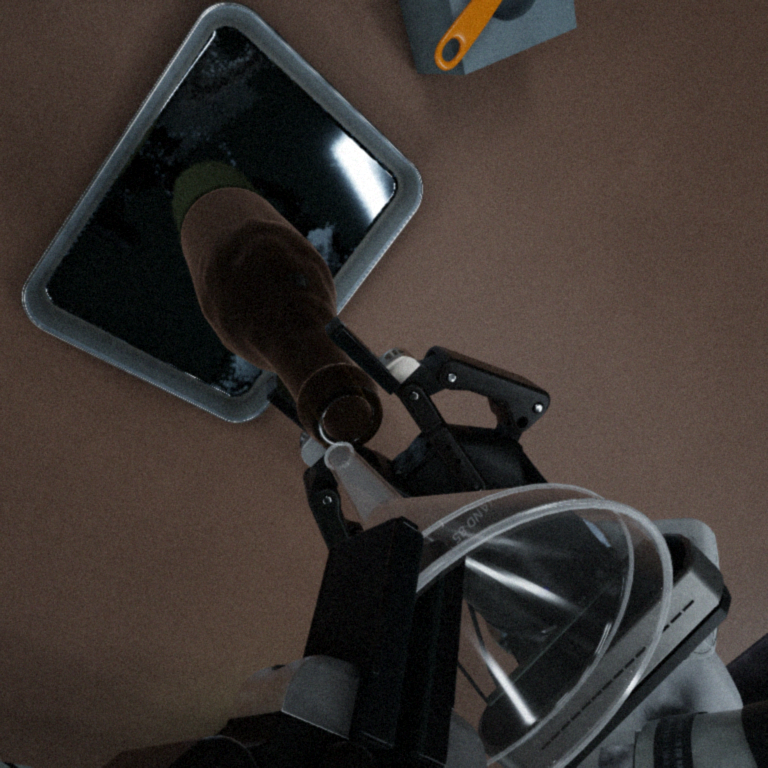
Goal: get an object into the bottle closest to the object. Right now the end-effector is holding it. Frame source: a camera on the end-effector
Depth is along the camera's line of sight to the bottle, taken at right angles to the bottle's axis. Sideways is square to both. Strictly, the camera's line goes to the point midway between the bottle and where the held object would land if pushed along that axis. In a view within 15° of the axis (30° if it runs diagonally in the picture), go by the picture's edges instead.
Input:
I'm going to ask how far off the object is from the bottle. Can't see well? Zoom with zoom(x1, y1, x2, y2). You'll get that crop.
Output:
zoom(240, 340, 450, 550)
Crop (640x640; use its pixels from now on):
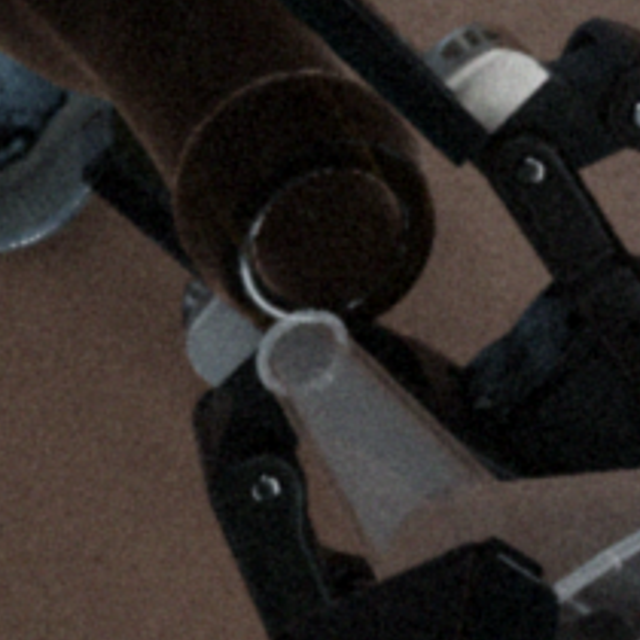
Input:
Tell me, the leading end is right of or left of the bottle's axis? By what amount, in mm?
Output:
10.1 mm left
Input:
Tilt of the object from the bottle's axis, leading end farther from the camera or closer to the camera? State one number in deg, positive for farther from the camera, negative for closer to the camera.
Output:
0.6
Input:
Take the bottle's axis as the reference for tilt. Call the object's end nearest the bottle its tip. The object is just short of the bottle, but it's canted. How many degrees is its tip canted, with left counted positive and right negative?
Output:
+5.3°
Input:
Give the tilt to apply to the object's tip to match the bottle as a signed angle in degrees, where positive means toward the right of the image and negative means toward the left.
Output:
+5.3°
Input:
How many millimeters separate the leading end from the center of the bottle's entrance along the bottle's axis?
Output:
3.6 mm
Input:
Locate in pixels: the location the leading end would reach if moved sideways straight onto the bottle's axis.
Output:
(341, 257)
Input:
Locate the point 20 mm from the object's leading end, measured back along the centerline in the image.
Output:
(363, 432)
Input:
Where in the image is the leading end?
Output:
(300, 350)
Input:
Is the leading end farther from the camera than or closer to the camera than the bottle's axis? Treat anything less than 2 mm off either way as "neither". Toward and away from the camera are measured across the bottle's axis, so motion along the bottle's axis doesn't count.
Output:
farther
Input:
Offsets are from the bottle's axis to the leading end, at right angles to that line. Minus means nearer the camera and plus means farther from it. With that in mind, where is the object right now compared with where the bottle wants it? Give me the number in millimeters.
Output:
+9.2 mm
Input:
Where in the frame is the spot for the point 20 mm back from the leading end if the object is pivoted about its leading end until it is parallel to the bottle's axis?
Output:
(350, 442)
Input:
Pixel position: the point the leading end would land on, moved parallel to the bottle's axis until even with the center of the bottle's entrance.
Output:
(292, 335)
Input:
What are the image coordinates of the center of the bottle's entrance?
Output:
(332, 243)
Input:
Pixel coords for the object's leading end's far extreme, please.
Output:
(321, 383)
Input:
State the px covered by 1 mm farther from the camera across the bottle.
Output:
6.5
